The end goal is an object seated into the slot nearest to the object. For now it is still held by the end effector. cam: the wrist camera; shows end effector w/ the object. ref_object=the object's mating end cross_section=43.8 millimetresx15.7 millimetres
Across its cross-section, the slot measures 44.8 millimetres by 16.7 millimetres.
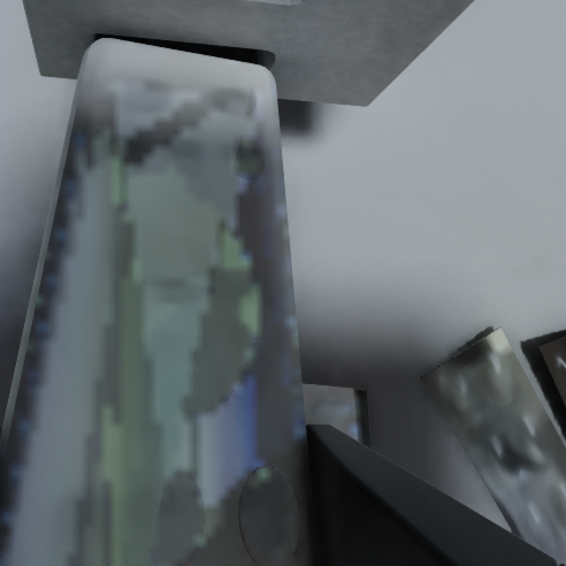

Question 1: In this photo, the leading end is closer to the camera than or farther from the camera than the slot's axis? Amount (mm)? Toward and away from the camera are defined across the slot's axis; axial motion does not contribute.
Closer, 2 mm
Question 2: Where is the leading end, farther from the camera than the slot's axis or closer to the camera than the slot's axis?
Closer
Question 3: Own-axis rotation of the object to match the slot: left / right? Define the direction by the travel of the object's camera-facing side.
Left
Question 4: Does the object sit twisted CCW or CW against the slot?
It sits twisted 8° CW.
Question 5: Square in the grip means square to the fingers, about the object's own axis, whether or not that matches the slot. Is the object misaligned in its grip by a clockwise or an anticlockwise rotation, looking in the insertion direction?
Clockwise
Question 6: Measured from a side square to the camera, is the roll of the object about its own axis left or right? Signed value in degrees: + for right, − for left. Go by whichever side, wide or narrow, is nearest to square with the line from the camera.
12
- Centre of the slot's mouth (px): x=179, y=60
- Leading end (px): x=179, y=62
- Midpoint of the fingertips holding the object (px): x=142, y=471
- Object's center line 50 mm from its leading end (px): x=162, y=326
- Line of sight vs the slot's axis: 60 deg
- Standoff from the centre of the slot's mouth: 2 mm
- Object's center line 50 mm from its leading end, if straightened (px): x=163, y=326
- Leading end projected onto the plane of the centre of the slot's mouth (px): x=179, y=55
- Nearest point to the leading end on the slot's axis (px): x=178, y=67
